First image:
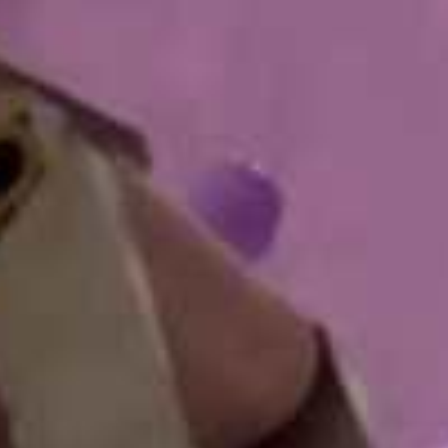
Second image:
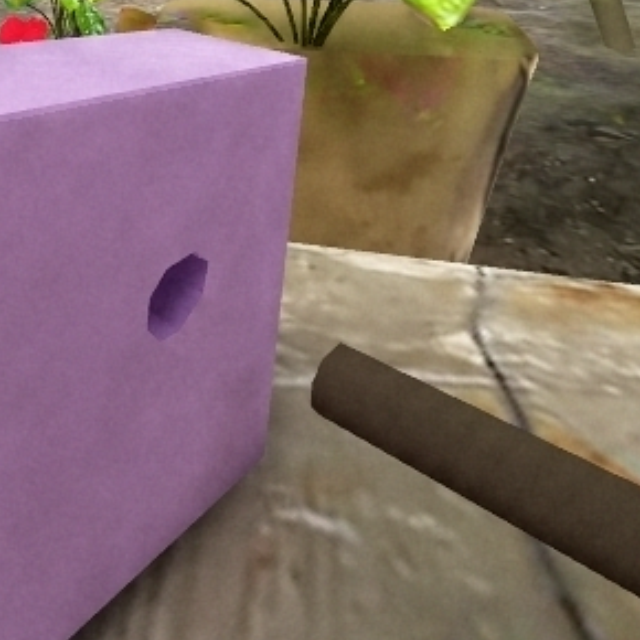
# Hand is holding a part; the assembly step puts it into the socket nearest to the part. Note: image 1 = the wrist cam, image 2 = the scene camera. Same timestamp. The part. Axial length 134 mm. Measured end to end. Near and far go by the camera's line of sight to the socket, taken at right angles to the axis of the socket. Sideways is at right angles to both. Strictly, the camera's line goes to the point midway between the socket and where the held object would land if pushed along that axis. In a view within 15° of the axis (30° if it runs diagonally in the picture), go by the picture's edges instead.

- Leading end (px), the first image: [107, 171]
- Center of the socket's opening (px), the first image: [223, 222]
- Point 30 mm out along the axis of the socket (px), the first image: [117, 173]
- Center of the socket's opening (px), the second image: [179, 295]
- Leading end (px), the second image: [330, 377]
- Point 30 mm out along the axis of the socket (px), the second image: [317, 371]
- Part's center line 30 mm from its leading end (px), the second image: [530, 481]
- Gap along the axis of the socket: 32.4 mm
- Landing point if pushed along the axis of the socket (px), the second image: [179, 293]
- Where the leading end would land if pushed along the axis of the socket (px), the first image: [222, 224]
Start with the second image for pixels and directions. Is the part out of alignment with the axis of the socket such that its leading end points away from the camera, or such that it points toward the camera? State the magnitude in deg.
Away, 4°
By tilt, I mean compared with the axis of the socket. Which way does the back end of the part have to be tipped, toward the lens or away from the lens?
Away from the lens
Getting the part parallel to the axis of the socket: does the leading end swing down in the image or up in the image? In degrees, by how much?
Up, 1°
